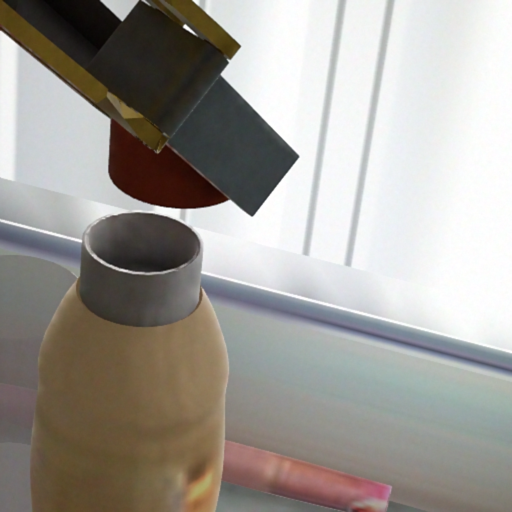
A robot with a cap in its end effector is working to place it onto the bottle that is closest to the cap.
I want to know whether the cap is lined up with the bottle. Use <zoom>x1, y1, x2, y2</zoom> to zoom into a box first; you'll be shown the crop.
<zoom>0, 60, 290, 350</zoom>
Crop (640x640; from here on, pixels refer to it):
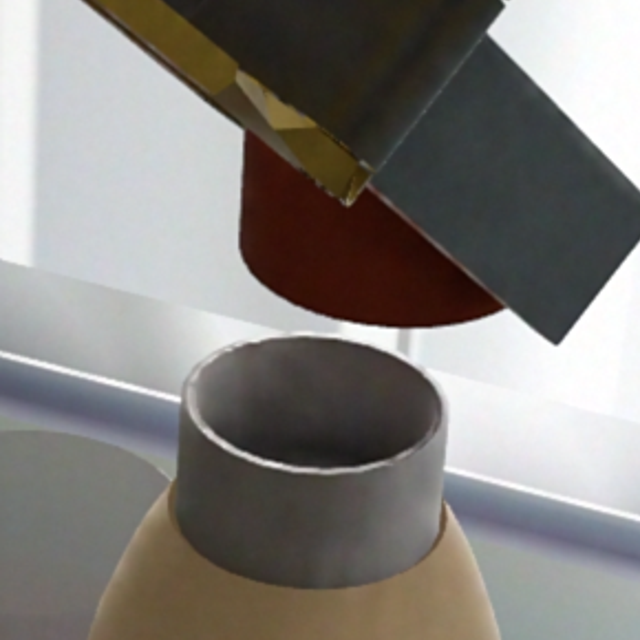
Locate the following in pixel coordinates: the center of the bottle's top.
(315, 401)
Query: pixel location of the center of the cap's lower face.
(392, 248)
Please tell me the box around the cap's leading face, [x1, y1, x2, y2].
[238, 174, 544, 328]
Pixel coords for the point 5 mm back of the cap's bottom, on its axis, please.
(394, 215)
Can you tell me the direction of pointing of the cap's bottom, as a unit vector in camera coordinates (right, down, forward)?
[-0.09, 0.84, 0.54]
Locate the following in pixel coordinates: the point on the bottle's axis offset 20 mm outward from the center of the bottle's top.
(325, 273)
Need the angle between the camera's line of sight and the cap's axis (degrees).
60°
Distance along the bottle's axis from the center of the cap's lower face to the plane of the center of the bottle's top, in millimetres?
23.4 mm
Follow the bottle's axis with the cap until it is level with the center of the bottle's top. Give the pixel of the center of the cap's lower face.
(378, 399)
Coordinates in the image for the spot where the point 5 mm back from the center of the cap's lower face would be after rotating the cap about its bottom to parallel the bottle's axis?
(395, 215)
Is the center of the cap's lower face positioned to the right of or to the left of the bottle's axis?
Right
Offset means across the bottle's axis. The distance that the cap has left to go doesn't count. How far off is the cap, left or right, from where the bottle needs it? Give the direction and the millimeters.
8.3 mm right
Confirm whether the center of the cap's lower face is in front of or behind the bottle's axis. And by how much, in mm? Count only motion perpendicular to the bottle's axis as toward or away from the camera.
Behind, 1.8 mm
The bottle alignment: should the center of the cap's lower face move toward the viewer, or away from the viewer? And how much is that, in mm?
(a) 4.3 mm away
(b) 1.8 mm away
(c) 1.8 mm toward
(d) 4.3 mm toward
c
